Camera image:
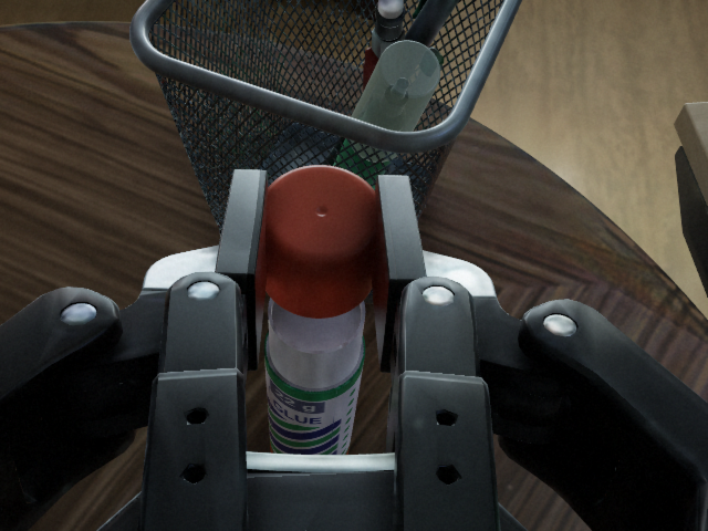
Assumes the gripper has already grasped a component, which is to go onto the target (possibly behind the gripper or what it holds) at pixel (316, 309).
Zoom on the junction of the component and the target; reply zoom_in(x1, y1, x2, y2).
zoom_in(170, 160, 410, 400)
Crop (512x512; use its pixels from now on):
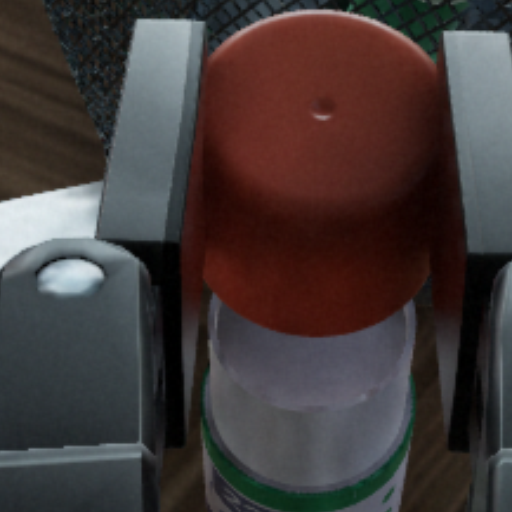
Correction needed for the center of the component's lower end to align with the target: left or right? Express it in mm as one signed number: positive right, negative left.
0.3
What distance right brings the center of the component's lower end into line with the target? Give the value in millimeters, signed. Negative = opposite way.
0.3
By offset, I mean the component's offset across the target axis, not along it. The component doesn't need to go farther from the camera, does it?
No, it doesn't.
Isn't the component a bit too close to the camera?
No
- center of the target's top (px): (312, 318)
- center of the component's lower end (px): (314, 229)
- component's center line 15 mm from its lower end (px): (320, 147)
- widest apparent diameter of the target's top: 210 px
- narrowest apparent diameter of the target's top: 181 px
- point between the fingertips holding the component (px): (321, 110)
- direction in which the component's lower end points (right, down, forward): [-0.07, 0.54, 0.84]
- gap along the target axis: 14.4 mm
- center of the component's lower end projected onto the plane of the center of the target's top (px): (311, 298)
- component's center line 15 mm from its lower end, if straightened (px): (318, 146)
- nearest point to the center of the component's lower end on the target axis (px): (316, 250)
